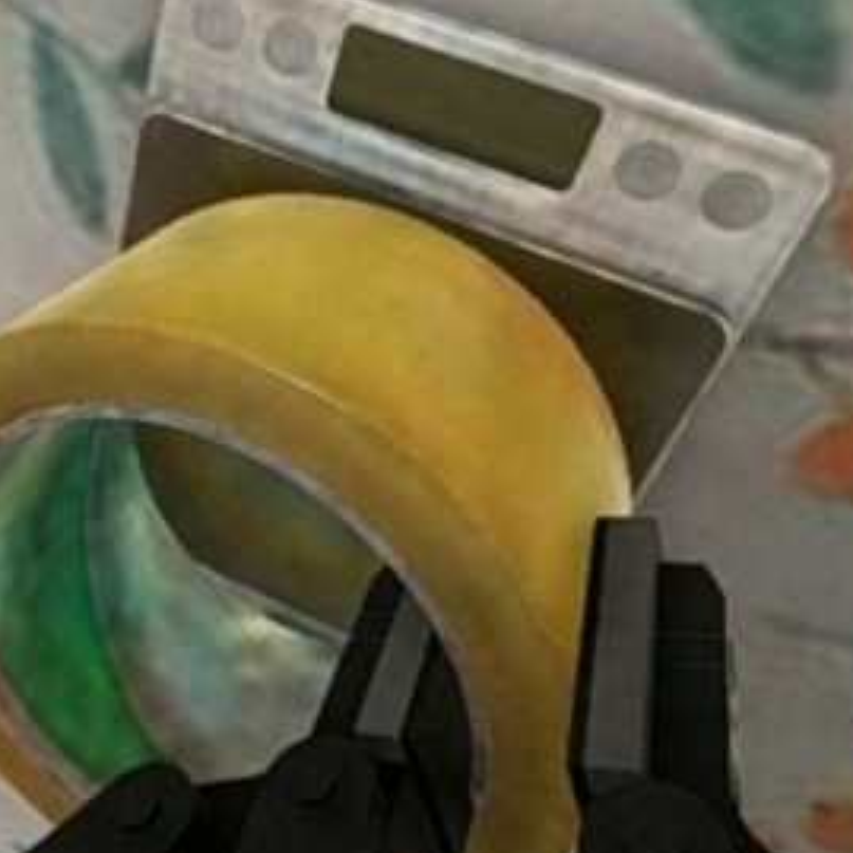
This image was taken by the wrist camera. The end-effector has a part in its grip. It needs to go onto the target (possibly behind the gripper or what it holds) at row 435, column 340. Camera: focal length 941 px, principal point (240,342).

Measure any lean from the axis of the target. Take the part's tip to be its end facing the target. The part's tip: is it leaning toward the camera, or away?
away

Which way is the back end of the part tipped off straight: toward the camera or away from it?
The back end is tipped toward the camera.

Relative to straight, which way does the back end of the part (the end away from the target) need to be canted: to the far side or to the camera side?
Far side

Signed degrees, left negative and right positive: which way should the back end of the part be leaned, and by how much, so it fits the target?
+4°

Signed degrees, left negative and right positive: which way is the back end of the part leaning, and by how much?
-4°

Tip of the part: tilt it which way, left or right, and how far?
4° to the left
